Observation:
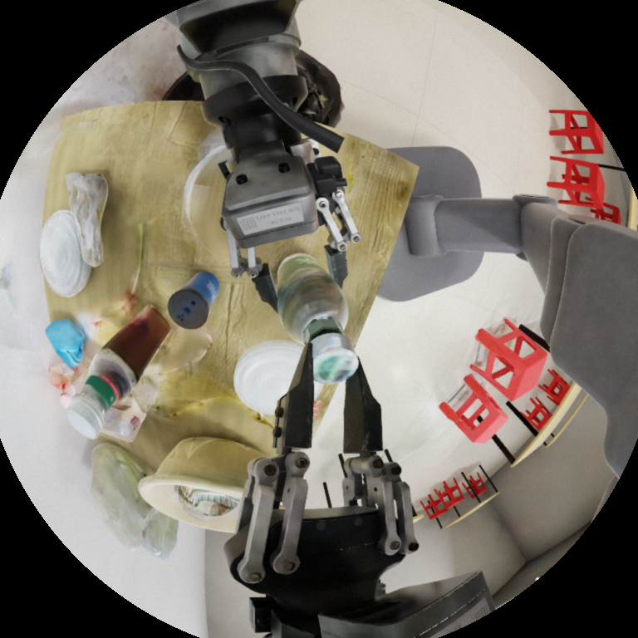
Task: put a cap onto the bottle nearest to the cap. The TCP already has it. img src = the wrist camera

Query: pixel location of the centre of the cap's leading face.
(329, 351)
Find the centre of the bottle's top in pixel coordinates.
(327, 344)
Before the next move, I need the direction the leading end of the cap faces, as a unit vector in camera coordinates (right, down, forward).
[-0.11, -0.59, 0.80]
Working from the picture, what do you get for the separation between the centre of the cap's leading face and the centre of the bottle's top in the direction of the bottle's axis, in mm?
3.9 mm
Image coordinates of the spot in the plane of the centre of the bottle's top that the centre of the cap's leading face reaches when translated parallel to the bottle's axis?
(328, 348)
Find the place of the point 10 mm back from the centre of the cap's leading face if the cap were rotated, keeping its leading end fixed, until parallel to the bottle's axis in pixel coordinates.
(333, 360)
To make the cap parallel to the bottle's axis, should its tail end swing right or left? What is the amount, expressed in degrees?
right, 6.9°
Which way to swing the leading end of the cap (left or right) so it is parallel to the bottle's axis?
left
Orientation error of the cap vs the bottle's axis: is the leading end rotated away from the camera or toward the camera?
toward
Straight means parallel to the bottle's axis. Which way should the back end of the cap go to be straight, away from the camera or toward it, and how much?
Toward the camera, 8.7 degrees.
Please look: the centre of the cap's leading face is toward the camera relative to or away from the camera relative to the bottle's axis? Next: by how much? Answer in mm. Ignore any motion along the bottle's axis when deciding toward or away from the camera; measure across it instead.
away, 3.1 mm
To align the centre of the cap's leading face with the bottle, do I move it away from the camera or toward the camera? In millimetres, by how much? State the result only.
toward, 3.1 mm
